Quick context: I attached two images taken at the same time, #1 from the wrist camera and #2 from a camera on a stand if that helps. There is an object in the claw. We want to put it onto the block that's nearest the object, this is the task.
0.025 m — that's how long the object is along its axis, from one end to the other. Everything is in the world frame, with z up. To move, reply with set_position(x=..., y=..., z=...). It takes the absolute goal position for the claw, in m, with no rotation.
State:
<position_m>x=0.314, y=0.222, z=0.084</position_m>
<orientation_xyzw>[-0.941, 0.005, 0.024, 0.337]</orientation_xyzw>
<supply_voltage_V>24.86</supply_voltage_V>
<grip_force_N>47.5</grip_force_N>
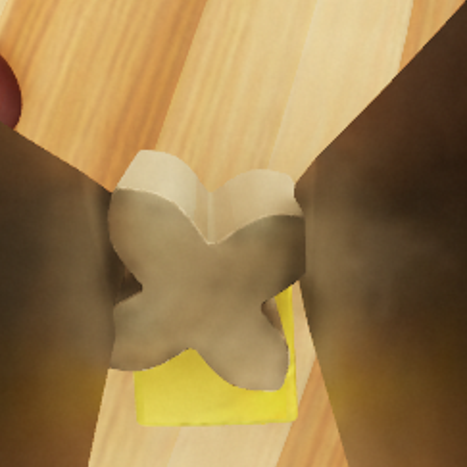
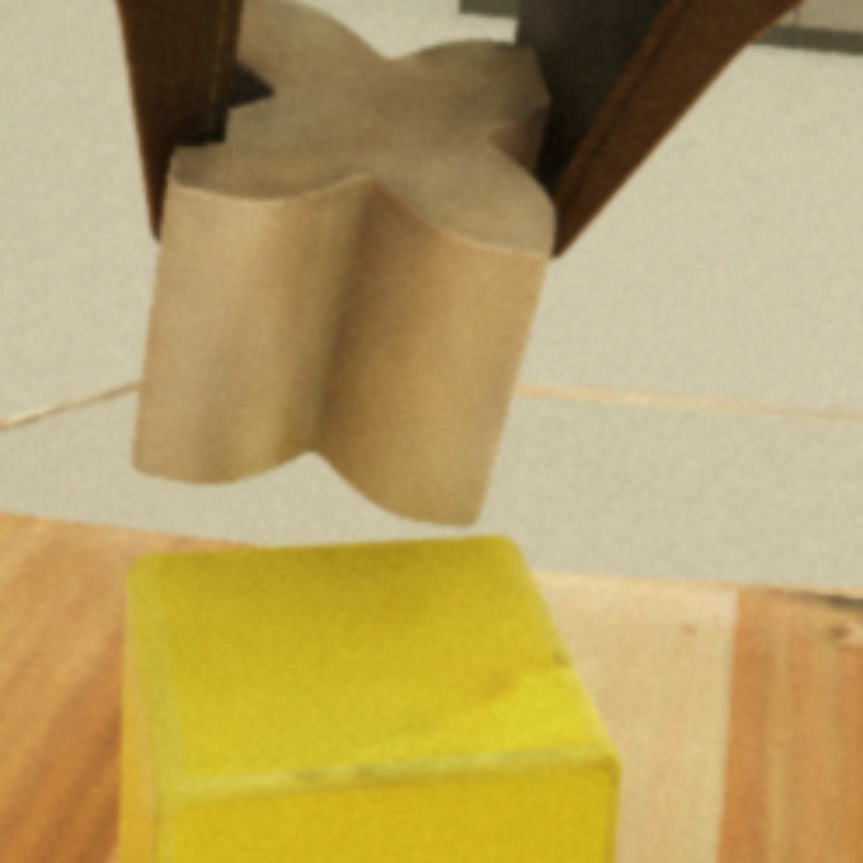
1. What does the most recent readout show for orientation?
[-0.941, 0.005, 0.024, 0.337]

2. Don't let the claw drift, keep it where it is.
set_position(x=0.314, y=0.222, z=0.084)
